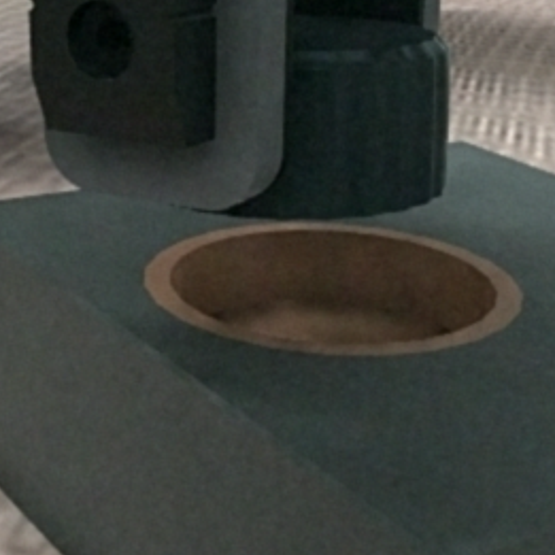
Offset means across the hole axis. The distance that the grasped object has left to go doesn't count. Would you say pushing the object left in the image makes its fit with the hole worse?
Yes
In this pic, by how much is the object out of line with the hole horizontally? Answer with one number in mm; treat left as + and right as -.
+5.0 mm
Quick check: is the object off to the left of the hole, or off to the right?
It's off to the left.
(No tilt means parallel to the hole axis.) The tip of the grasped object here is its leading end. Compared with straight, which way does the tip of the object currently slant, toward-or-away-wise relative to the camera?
Toward the camera
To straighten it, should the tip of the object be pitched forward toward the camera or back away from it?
The tip should be pitched back away from the camera.
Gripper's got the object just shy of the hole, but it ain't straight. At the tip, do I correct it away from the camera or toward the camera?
Away
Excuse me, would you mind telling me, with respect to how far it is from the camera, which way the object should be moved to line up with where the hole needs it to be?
Farther from the camera
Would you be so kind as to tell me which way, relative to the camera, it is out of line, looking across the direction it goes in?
Toward the camera
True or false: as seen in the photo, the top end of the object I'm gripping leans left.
True
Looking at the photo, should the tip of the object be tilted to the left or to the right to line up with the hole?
To the left.
